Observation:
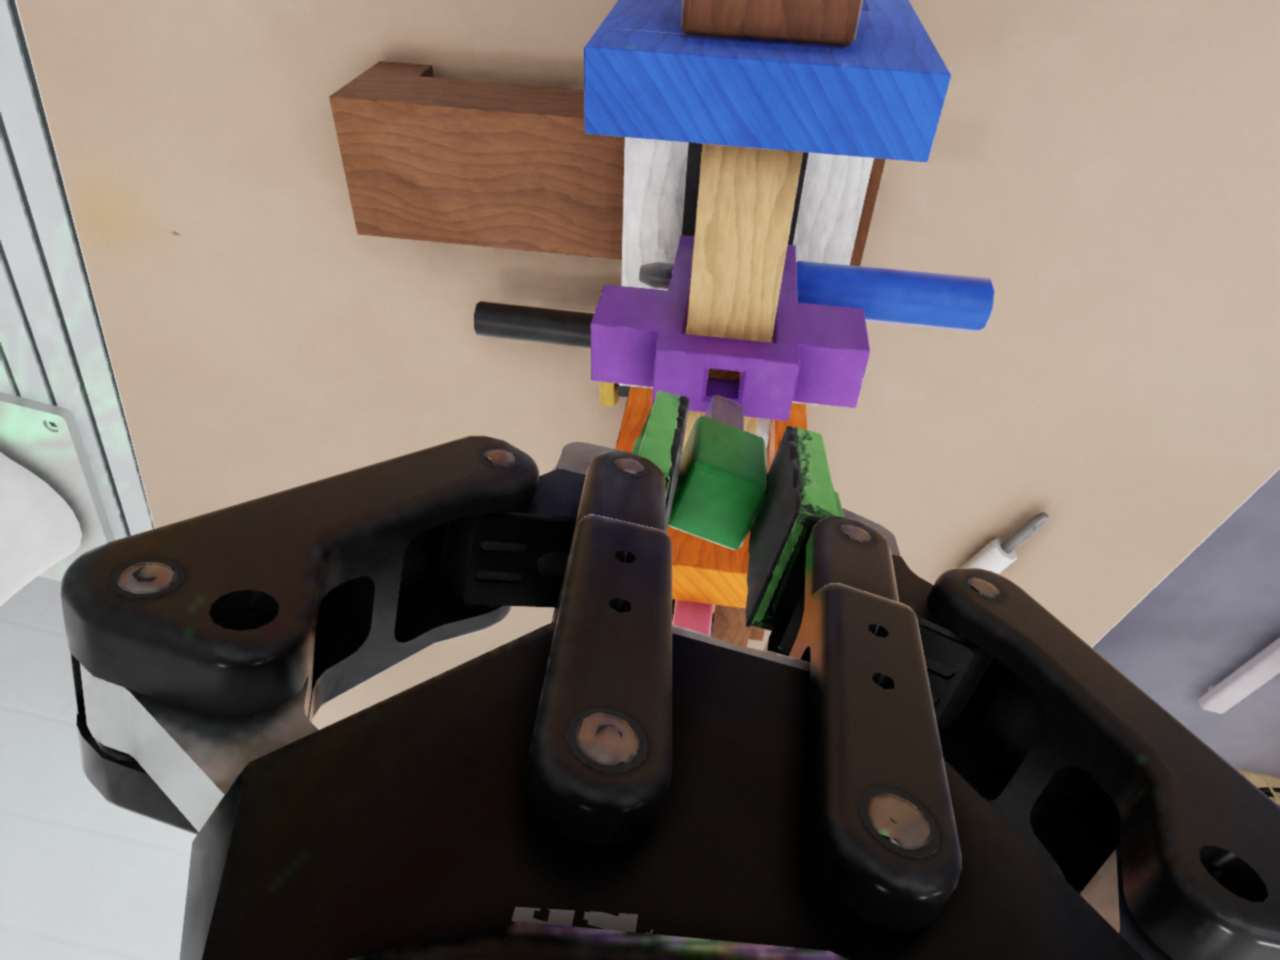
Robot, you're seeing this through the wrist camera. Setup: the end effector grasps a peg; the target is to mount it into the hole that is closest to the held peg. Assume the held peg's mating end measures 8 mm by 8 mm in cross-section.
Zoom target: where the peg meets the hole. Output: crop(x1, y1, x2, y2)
crop(640, 300, 850, 510)
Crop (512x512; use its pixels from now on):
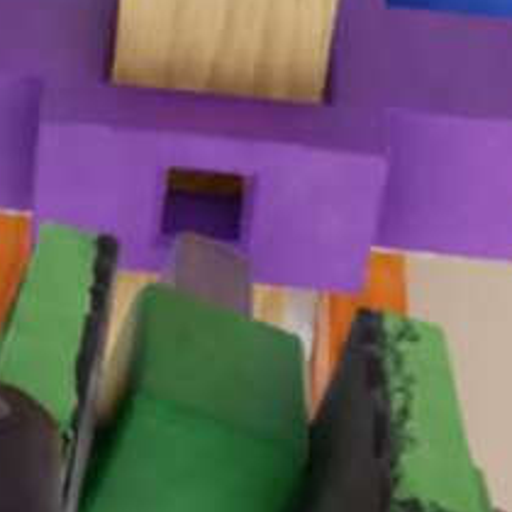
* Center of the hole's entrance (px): (202, 210)
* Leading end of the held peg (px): (202, 261)
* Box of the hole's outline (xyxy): [154, 168, 252, 251]
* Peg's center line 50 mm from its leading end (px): (186, 498)
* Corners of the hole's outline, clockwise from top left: (162, 168), (252, 177), (242, 251), (154, 242)
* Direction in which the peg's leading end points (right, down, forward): [0.12, -0.46, 0.88]
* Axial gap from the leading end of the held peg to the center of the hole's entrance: 8.3 mm
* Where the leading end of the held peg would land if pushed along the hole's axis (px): (207, 214)
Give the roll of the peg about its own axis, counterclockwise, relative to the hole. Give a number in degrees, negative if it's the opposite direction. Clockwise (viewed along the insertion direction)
-16
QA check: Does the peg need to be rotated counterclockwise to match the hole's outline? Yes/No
Yes
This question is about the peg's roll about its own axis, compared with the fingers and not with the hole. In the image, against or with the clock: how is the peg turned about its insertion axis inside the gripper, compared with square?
with the clock
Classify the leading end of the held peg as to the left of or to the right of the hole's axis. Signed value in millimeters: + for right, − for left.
0.5
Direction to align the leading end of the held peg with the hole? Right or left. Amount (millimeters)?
Left, 0.5 mm
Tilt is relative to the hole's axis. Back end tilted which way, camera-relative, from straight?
Toward the camera.
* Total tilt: 14 degrees
